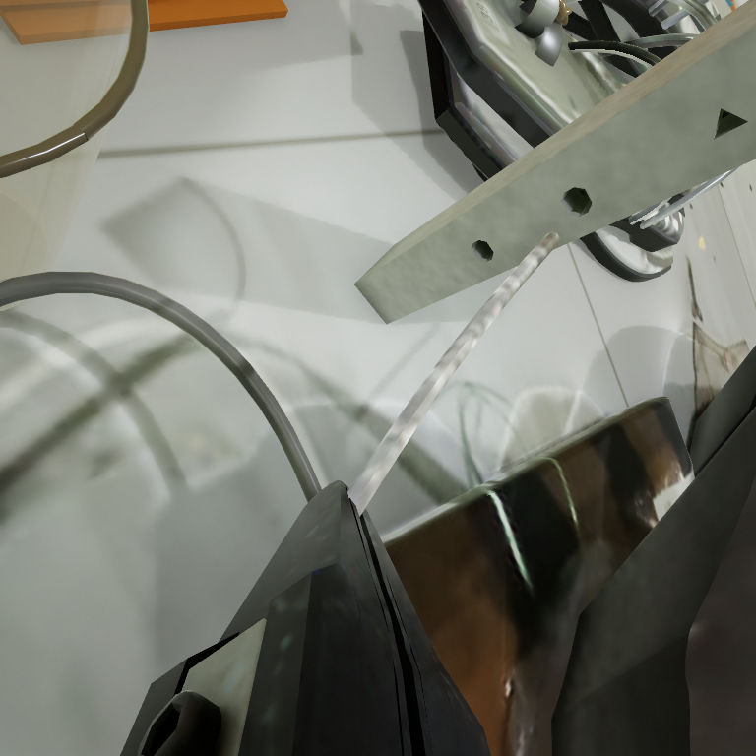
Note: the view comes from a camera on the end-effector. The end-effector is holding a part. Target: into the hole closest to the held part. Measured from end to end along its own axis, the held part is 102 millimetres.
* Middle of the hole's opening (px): (576, 202)
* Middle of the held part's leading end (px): (552, 238)
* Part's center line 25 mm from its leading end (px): (513, 293)
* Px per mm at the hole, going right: 3.9
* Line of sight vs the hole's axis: 29 deg
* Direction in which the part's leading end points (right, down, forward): [0.56, -0.67, 0.49]
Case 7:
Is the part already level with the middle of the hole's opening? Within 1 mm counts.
No
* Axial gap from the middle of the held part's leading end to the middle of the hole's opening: 13.2 mm
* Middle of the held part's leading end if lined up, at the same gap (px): (560, 226)
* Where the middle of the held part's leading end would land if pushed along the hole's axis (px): (569, 213)
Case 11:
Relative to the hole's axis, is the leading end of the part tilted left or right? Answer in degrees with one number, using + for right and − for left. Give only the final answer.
1
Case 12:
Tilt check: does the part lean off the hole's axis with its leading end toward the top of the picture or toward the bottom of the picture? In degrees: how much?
1 deg up
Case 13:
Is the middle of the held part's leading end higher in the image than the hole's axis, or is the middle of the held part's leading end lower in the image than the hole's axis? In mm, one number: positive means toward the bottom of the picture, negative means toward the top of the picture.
3.5
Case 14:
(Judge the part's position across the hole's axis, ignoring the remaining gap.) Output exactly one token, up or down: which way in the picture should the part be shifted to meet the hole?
up
